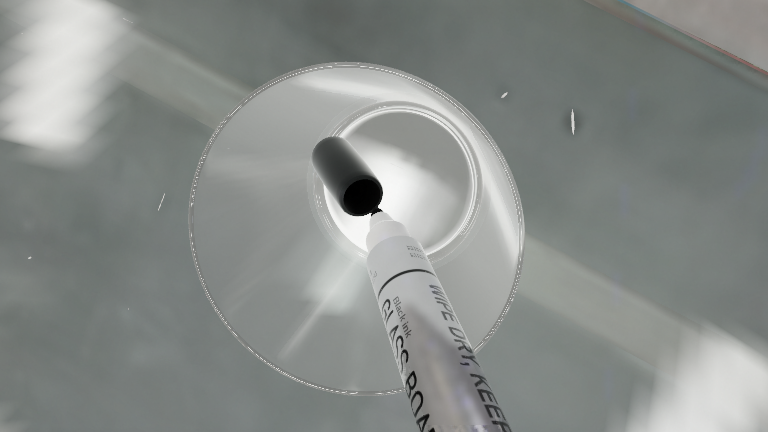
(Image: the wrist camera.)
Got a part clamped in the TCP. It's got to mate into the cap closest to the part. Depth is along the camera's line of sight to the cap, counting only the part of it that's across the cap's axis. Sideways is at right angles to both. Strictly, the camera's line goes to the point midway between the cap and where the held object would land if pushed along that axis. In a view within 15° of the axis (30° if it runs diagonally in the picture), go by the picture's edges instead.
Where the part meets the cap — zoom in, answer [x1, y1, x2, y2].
[270, 120, 440, 290]
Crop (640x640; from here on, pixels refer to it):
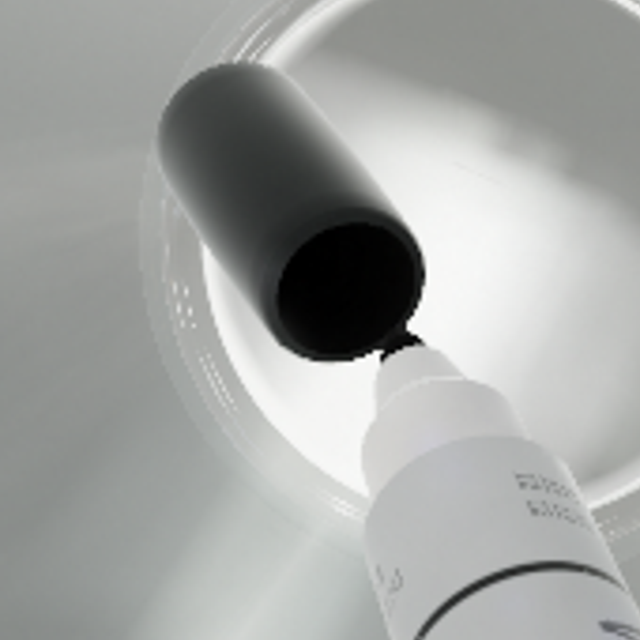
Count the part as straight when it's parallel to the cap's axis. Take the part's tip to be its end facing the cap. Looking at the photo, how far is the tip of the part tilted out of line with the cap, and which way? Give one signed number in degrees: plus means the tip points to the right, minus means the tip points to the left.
9.0°
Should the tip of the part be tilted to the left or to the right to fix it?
The tip should be tilted to the left.
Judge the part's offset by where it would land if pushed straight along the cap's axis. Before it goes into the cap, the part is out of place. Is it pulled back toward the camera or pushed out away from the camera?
Pulled back
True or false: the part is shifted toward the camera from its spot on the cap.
True
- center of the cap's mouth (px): (347, 290)
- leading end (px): (395, 333)
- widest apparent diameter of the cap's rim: 147 px
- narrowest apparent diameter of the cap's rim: 123 px
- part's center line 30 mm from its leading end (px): (494, 579)
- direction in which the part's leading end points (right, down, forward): [-0.24, -0.56, 0.79]
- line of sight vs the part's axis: 36.5°
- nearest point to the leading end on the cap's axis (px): (412, 378)
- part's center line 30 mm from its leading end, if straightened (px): (551, 540)
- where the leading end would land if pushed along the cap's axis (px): (330, 247)
